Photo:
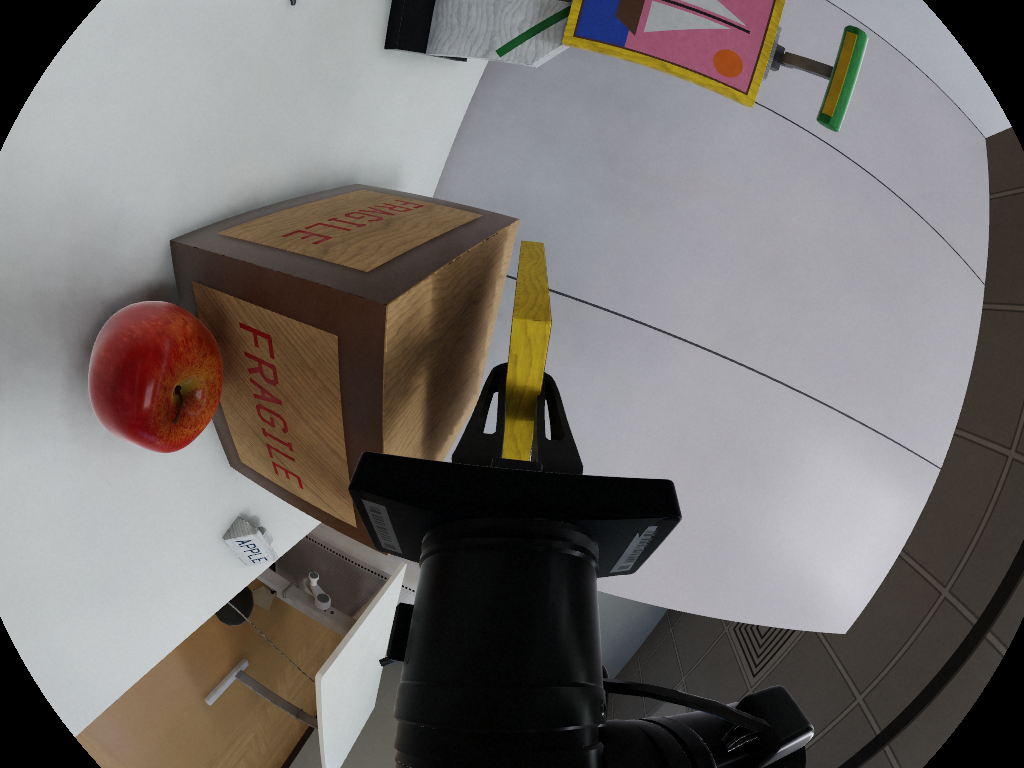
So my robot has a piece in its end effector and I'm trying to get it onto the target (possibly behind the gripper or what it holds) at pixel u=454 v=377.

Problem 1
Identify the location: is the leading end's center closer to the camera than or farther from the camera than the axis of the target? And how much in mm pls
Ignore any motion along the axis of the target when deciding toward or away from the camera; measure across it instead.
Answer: Hard to tell from this view: somewhere between 29.0 mm closer and 16.0 mm closer. I'd look again from closer, or from another side.
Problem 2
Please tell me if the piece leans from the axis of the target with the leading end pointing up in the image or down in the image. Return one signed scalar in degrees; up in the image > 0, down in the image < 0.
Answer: -14
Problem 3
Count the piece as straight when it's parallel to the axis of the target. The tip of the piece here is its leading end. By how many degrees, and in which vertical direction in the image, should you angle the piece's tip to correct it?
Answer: 14° up
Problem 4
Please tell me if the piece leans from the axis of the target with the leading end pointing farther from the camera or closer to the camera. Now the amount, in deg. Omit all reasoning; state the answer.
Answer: 5 degrees closer
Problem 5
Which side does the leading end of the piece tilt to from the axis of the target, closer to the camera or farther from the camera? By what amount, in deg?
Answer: 5 degrees closer
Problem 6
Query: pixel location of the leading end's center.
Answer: (505, 393)
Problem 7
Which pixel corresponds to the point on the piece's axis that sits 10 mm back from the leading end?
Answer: (520, 394)
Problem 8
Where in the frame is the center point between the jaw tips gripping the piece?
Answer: (522, 373)
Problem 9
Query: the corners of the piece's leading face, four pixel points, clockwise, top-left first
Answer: (521, 240), (502, 425), (490, 548), (512, 317)
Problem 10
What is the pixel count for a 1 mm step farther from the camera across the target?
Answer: 0.3
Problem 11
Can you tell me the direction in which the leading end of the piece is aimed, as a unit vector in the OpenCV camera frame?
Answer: [-0.99, -0.10, -0.01]
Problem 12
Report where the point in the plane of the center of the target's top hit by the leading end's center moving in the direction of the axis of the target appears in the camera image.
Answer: (448, 372)
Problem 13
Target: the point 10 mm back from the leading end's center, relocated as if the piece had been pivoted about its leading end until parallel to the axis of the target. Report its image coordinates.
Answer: (520, 398)
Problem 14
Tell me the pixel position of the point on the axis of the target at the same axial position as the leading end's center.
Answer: (507, 397)
